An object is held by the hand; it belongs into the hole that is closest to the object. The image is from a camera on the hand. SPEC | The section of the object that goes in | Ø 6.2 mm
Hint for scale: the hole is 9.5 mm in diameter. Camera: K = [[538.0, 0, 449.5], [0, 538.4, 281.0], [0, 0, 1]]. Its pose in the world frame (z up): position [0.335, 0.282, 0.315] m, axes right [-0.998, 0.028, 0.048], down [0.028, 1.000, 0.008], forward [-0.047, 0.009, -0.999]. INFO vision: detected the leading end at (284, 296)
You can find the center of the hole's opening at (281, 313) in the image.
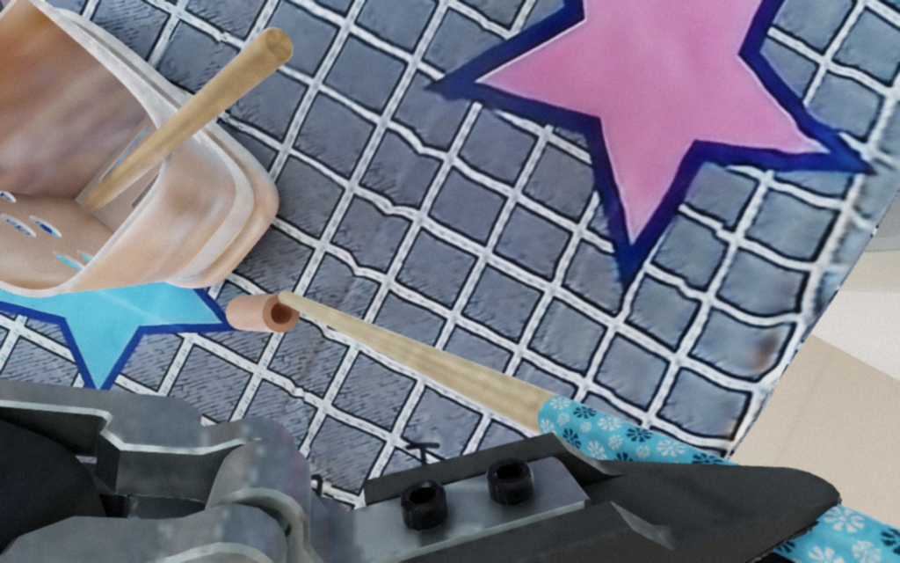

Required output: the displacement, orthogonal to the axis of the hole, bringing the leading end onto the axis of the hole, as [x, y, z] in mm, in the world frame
[0.7, 7.2, 0.8]

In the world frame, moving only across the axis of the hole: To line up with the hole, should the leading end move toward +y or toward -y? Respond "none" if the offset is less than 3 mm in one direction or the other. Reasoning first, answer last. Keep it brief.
Move toward the bottom of the picture ≈ 7.2 mm, along [0.01, 1.00, 0.05]
Move away from the viewer ≈ -0.7 mm, along [-0.79, 0.04, -0.61]
y: 7.2 × 1.0 + -0.7 × 0.04 = 7.2 mm
Answer: +y

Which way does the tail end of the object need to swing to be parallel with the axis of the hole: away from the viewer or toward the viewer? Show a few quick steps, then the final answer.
Leading end at (284, 296)
50 mm back along its center line: (330, 317)
If it were straight, that would be at (340, 293)
The difference has a component of 8.8 px toward the viewer
At about 2.5 px/mm, that's 8.8 / 2.5 = 3.5 mm
Its tail end leans asin(3.5 / 50) = 4° that way, so its leading end points away from the viewer
Answer: Away

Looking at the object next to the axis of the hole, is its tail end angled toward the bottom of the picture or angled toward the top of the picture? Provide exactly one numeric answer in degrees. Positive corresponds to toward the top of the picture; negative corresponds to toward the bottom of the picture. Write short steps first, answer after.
Leading end at (284, 296)
50 mm back along its center line: (330, 317)
If it were straight, that would be at (340, 293)
The difference has a component of 23.3 px toward the bottom of the picture
At about 2.78 px/mm, that's 23.3 / 2.78 = 8.4 mm
Its tail end leans asin(8.4 / 50) = 10° that way, so its leading end points toward the top of the picture
Answer: -10

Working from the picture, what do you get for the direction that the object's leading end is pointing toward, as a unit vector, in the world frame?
[0.54, -0.14, -0.83]

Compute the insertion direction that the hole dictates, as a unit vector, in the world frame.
[0.61, 0.03, -0.79]
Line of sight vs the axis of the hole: 23°
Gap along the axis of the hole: 0.9 mm
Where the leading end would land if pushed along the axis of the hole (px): (283, 296)
